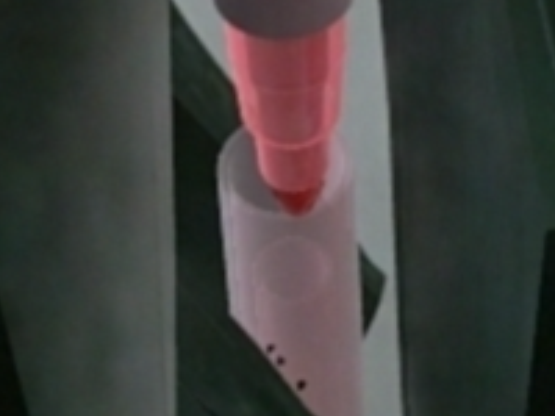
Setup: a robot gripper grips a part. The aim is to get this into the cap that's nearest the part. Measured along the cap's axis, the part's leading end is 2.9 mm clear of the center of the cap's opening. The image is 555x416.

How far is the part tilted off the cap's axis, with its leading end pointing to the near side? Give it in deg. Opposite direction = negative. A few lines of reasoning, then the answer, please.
Leading end at (296, 213)
20 mm back along its center line: (286, 50)
If it were straight, that would be at (286, 53)
The difference has a component of 3.1 px to the far side
At about 9.21 px/mm, that's 3.1 / 9.21 = 0.3 mm
Its rear end leans asin(0.3 / 20) = 1° that way, so its leading end points to the near side
=> 1
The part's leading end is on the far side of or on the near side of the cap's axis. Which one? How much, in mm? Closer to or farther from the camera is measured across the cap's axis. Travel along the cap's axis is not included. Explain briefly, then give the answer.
Leading end at (296, 213), cap at (285, 164)
Gap along the axis ≈ 2.9 mm
Pushed straight in, it lands at (298, 234)
Its miss has a component of 70.4 px to the near side
Scale that way ≈ 9.0 px/mm
Offset = 70.4 / 9.0 = 7.8 mm
=> Near side, 7.8 mm
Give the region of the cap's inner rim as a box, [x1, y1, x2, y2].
[228, 119, 343, 212]
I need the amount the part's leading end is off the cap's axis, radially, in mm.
7.9 mm
